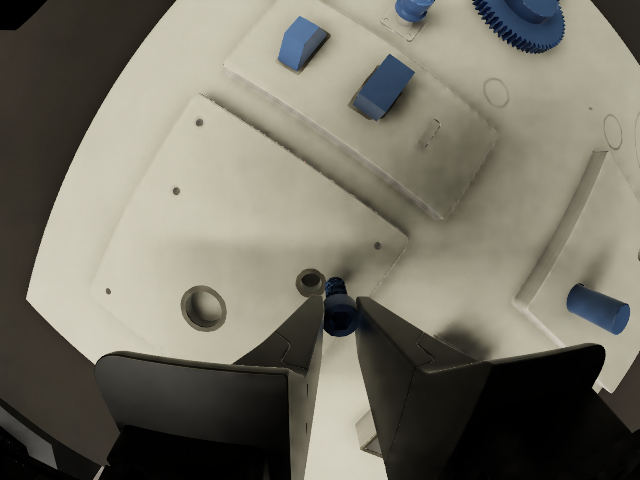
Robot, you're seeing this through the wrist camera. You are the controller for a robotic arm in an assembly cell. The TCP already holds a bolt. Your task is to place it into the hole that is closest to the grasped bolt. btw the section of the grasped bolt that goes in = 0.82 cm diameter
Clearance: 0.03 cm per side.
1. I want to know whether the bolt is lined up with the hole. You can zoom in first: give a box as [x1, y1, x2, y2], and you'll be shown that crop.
[290, 210, 410, 330]
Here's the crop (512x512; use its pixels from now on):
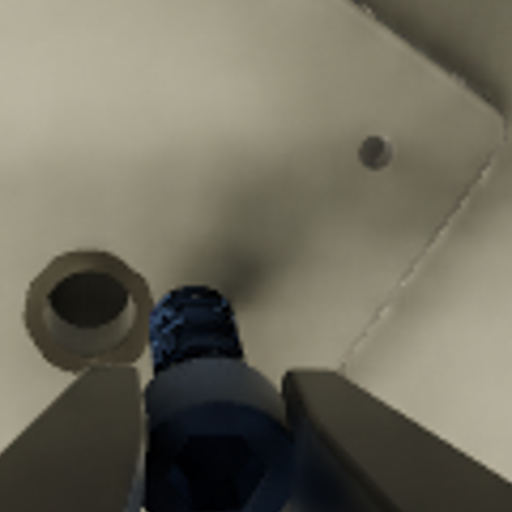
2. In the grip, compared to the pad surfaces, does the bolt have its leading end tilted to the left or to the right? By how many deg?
0 degrees
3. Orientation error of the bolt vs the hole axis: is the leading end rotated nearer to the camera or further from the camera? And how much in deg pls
7 degrees nearer
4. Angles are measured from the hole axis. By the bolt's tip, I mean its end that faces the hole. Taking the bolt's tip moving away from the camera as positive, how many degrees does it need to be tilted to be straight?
7°
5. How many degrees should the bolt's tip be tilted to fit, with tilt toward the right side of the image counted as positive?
-2°
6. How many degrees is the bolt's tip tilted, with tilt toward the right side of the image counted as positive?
2°
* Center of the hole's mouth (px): [89, 314]
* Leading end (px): [191, 322]
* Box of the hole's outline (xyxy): [44, 270, 134, 357]
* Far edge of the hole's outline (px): [96, 357]
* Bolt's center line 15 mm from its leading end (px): [203, 394]
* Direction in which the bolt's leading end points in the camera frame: [-0.03, -0.28, 0.96]
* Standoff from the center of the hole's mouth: 4 mm
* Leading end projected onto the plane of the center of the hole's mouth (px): [188, 311]
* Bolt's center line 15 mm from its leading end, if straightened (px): [206, 373]
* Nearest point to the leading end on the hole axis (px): [89, 325]
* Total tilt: 8 degrees
